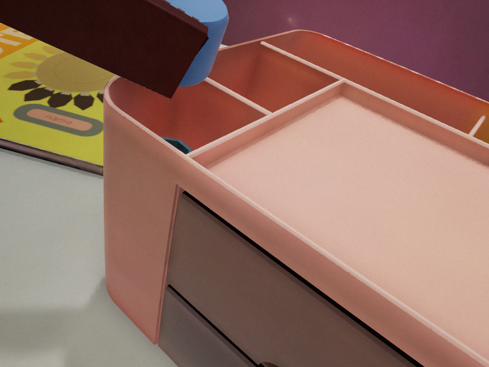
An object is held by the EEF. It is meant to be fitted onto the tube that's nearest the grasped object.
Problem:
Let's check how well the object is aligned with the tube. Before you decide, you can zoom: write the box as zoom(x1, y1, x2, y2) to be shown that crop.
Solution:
zoom(0, 0, 300, 300)
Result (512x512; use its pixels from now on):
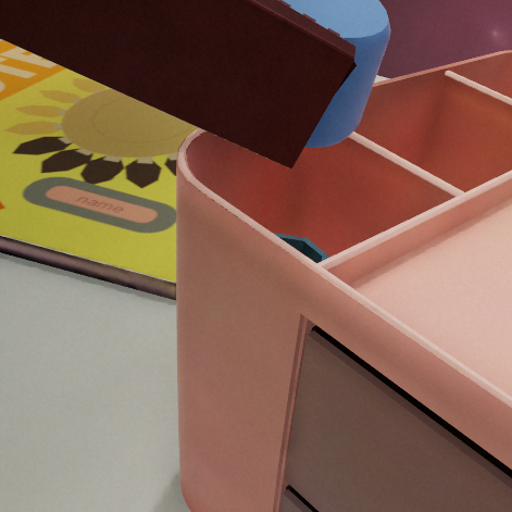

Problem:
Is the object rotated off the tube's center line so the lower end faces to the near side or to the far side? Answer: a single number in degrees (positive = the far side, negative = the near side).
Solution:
8.3

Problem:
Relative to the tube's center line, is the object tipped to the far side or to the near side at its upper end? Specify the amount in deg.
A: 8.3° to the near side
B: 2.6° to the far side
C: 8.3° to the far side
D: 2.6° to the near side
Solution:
A

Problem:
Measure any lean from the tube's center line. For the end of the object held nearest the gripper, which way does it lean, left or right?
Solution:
right

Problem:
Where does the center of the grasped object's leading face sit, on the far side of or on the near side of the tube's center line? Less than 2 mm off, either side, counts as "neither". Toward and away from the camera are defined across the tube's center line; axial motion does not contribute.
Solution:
neither

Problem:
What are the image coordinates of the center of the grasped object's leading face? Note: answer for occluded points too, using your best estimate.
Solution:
[289, 108]

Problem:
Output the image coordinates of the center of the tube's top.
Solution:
[281, 258]

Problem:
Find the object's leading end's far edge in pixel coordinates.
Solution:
[293, 74]

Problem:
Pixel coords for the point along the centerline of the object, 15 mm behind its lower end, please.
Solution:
[304, 31]

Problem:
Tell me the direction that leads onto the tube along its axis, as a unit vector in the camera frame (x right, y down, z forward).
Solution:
[-0.19, 0.77, 0.61]

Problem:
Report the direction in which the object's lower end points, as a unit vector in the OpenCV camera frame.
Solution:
[-0.30, 0.66, 0.69]

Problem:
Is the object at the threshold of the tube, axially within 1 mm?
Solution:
no

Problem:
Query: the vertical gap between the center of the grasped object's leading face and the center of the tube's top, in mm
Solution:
33.3

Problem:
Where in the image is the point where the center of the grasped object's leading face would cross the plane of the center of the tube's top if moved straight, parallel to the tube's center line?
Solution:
[279, 257]
